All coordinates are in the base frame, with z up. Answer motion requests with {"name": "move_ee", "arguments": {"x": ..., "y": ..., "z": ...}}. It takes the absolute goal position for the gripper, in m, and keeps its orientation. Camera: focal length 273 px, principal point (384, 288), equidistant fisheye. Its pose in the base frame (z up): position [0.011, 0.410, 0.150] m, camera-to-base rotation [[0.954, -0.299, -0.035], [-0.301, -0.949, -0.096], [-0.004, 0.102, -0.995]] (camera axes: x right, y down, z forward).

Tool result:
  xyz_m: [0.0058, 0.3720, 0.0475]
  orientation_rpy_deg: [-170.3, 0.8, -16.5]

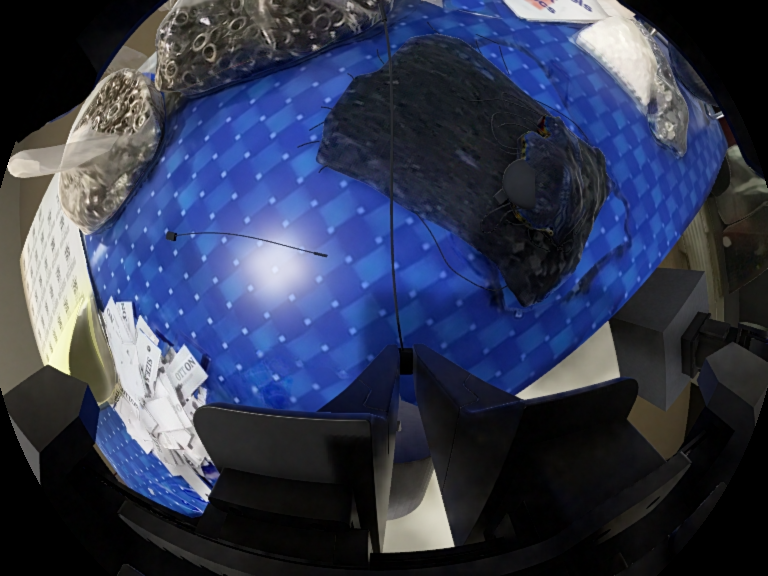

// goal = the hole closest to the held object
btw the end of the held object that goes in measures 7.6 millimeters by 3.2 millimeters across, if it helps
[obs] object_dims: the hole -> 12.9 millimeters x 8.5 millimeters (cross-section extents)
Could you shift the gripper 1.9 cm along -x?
{"name": "move_ee", "arguments": {"x": -0.0132, "y": 0.3720, "z": 0.0475}}

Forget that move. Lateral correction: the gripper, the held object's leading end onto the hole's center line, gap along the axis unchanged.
{"name": "move_ee", "arguments": {"x": 0.0029, "y": 0.3734, "z": 0.0475}}
